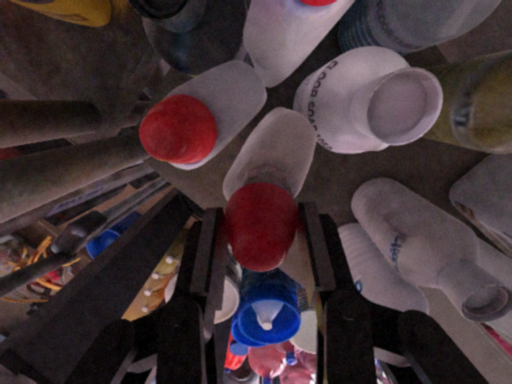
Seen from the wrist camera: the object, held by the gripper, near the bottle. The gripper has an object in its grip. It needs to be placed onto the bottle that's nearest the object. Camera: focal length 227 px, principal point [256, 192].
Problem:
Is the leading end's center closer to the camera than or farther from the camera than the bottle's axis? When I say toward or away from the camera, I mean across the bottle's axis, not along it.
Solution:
Farther
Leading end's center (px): [261, 216]
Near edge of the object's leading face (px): [263, 181]
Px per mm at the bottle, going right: 1.9
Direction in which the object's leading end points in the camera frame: [0.05, -0.37, 0.93]
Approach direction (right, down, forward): [0.05, -0.37, 0.93]
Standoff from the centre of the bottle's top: 14.6 mm
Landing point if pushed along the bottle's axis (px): [262, 203]
